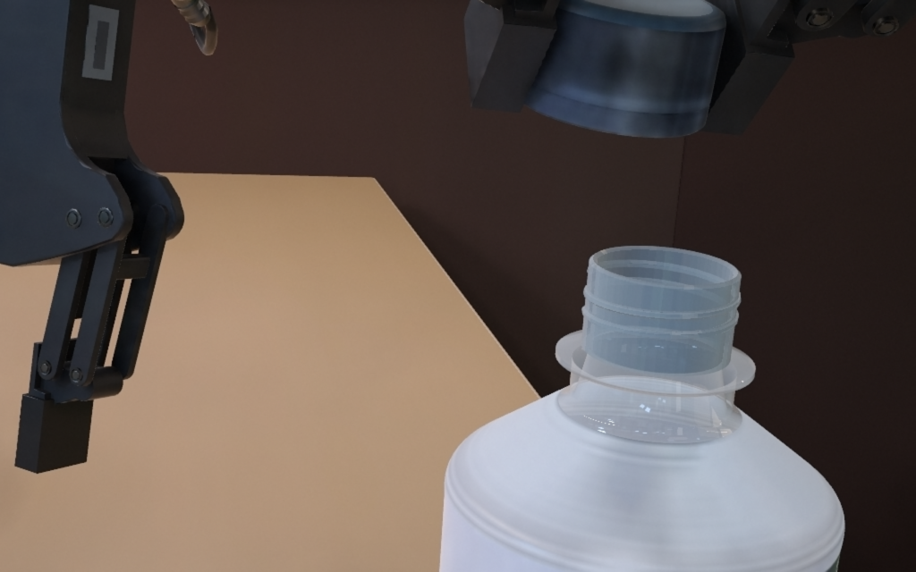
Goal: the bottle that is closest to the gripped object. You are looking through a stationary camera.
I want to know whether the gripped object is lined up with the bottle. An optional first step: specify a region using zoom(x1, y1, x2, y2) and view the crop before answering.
zoom(436, 0, 916, 480)
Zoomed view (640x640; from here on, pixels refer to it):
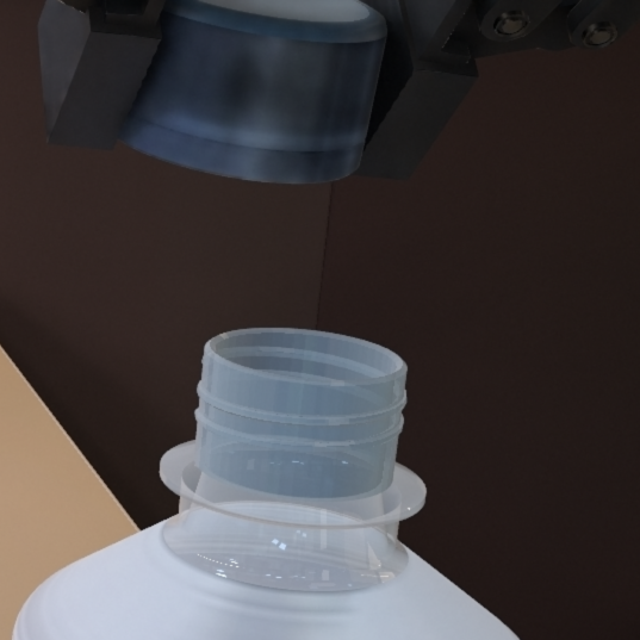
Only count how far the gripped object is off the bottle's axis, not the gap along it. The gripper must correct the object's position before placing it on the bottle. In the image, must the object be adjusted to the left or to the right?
To the right
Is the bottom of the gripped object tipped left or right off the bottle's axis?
Left
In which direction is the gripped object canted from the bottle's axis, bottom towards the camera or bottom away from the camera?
Away
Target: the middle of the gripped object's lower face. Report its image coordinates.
(229, 142)
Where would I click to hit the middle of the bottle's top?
(305, 352)
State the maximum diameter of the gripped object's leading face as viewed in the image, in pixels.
261 px
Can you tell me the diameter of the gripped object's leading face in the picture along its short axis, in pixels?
67 px
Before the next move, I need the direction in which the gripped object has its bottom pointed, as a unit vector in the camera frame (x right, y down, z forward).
[-0.15, 0.91, 0.40]
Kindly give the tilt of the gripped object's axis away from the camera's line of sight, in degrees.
75°
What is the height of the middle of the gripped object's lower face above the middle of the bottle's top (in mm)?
25.0 mm
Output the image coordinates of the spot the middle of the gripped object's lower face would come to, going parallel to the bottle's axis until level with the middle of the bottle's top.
(209, 346)
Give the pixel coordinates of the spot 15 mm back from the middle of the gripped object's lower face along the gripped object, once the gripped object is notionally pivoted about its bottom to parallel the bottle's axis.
(242, 12)
